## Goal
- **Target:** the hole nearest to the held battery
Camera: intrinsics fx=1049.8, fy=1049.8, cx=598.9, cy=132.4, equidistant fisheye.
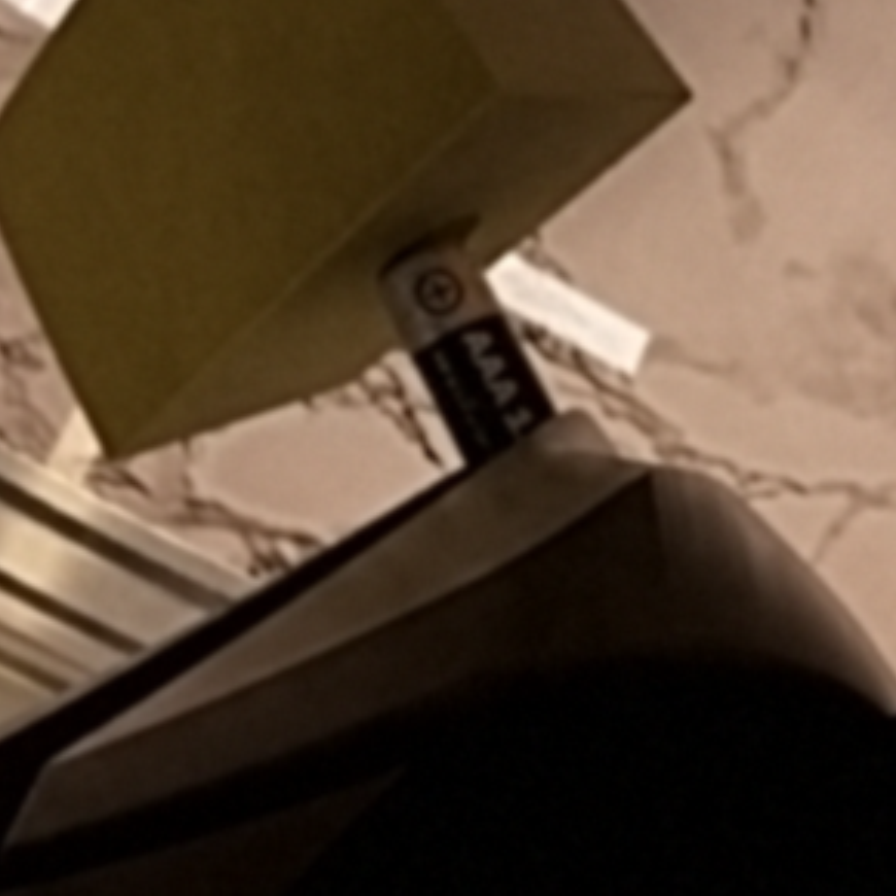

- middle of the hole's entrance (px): (429, 249)
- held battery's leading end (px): (418, 257)
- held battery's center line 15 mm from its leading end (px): (487, 392)
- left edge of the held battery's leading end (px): (372, 280)
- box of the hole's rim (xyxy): [376, 213, 480, 284]
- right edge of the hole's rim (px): (480, 216)
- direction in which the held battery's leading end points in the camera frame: [-0.48, -0.82, 0.32]
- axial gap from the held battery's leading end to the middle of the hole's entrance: 2 mm
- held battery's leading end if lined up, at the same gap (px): (440, 268)
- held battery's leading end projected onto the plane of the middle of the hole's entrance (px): (405, 237)
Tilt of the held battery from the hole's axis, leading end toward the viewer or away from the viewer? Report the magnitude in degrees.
away, 3°
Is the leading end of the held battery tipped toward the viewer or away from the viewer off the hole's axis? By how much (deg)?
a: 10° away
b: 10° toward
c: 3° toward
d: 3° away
d
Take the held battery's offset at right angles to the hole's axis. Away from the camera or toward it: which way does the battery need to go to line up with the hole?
away
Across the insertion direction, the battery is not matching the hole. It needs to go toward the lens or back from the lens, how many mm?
Back from the lens, 9 mm.
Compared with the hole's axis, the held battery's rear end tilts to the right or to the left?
left
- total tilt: 7°
